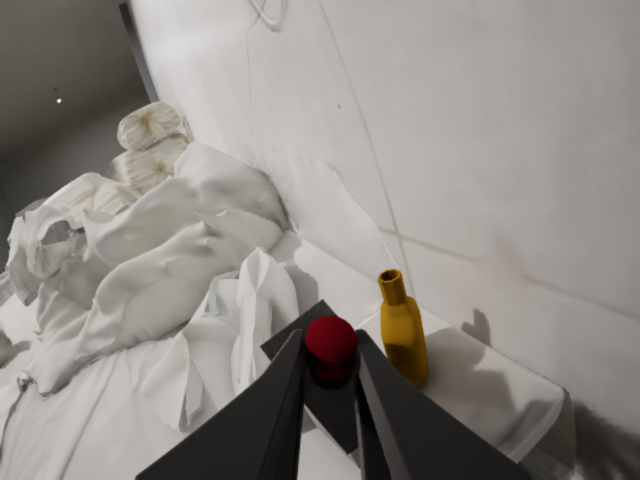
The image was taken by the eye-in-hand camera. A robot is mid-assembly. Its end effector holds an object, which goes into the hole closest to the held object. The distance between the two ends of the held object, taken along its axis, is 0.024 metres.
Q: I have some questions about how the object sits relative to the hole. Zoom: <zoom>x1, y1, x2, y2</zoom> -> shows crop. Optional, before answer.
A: <zoom>270, 290, 380, 400</zoom>
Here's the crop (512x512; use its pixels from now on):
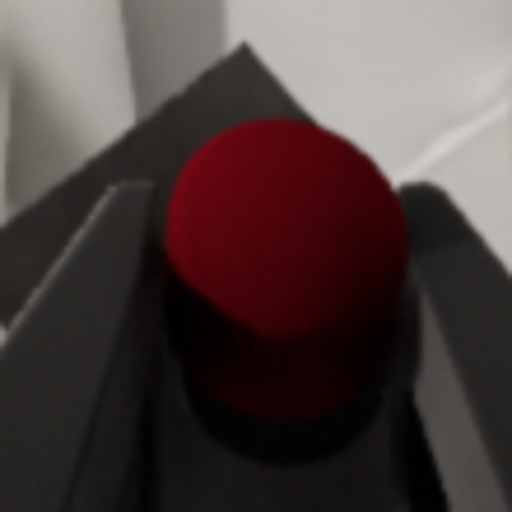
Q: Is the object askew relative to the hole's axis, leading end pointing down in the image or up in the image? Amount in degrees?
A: Down, 3 degrees
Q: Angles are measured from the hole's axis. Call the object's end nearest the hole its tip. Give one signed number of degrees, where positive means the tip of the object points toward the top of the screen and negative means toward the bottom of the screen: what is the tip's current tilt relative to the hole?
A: -3
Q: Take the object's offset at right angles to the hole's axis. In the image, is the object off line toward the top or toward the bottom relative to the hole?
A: Toward the top
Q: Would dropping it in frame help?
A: Yes
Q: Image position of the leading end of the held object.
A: (276, 309)
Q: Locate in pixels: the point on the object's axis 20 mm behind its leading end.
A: (309, 241)
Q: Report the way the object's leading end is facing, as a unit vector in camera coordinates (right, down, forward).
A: [-0.08, 0.55, 0.83]
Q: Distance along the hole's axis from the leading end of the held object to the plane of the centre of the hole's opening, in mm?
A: Can't tell exactly when looking along the axis: roughly 11 to 25 mm. A side view would settle it.
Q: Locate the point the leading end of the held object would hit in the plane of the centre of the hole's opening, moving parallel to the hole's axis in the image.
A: (283, 344)
